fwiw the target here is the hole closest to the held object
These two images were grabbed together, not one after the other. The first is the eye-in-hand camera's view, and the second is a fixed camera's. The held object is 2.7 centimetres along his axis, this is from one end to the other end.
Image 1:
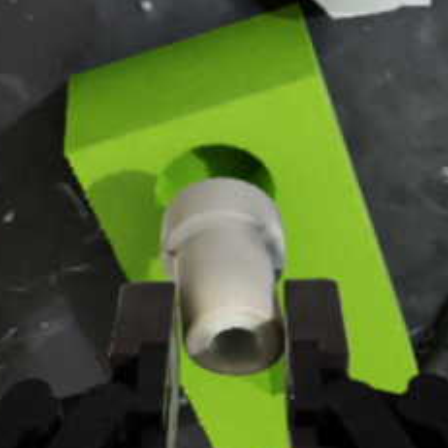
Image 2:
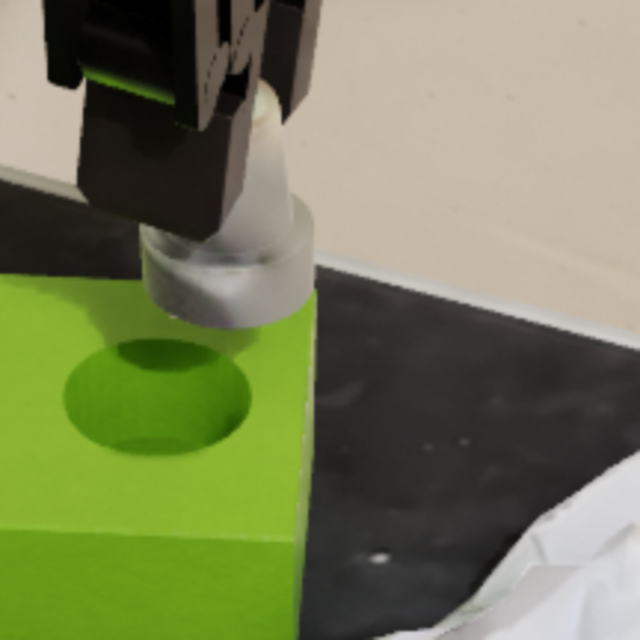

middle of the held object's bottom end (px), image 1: [222, 225]
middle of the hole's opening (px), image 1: [215, 195]
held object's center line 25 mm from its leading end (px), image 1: [220, 331]
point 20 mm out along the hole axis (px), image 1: [222, 265]
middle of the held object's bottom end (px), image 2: [228, 282]
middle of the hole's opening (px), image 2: [157, 396]
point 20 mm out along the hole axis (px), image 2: [156, 268]
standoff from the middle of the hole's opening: 20.8 mm
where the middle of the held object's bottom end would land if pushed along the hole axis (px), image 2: [228, 415]
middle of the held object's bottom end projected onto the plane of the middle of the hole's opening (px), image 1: [214, 154]
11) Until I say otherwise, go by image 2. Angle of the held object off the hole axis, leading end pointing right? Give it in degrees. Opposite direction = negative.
-1
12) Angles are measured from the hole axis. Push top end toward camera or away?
toward
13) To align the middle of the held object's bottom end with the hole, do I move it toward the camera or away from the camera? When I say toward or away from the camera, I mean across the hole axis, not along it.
away
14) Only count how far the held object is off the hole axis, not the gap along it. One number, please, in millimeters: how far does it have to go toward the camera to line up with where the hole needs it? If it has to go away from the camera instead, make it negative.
-3.5 mm
